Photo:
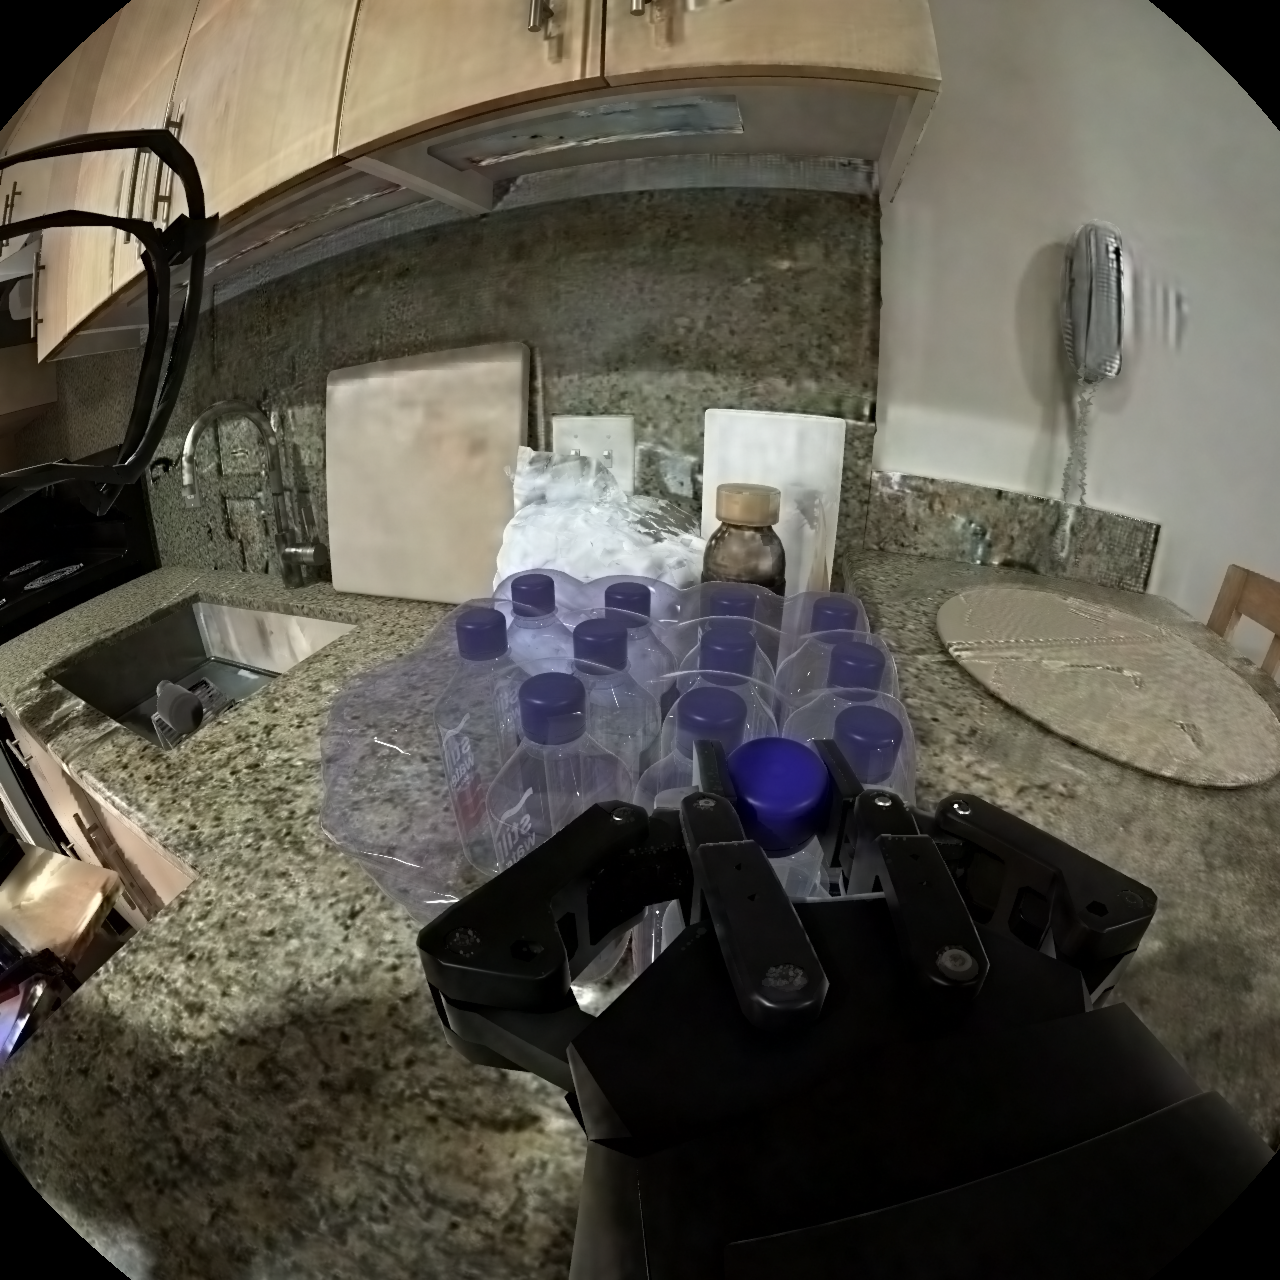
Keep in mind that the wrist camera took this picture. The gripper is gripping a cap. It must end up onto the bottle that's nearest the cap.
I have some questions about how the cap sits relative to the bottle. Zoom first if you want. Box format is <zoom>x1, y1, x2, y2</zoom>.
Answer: <zoom>690, 690, 890, 890</zoom>
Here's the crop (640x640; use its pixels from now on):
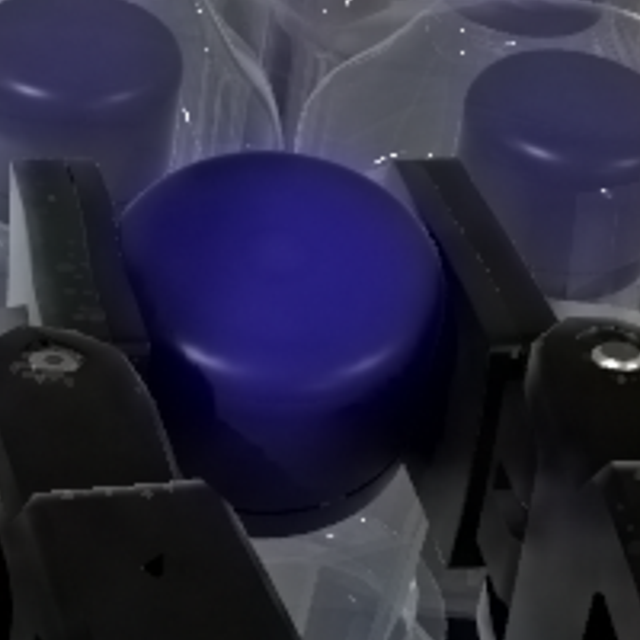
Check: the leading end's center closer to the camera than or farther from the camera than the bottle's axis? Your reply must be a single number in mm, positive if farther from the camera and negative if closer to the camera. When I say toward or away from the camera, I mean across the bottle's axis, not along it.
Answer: 1.6
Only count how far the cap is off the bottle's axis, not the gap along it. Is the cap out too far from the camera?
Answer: Yes
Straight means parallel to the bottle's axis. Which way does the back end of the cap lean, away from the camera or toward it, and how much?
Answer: Toward the camera, 9 degrees.
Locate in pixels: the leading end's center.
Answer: x=251, y=408
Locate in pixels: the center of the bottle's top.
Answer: x=313, y=470
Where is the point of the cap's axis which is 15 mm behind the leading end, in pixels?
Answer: x=271, y=297
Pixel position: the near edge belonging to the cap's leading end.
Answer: x=221, y=538
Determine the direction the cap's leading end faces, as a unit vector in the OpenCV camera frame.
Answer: [0.05, 0.84, 0.55]
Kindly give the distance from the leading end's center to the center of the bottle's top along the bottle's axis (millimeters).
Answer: 4.6
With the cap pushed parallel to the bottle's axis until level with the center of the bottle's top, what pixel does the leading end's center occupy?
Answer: x=244, y=445
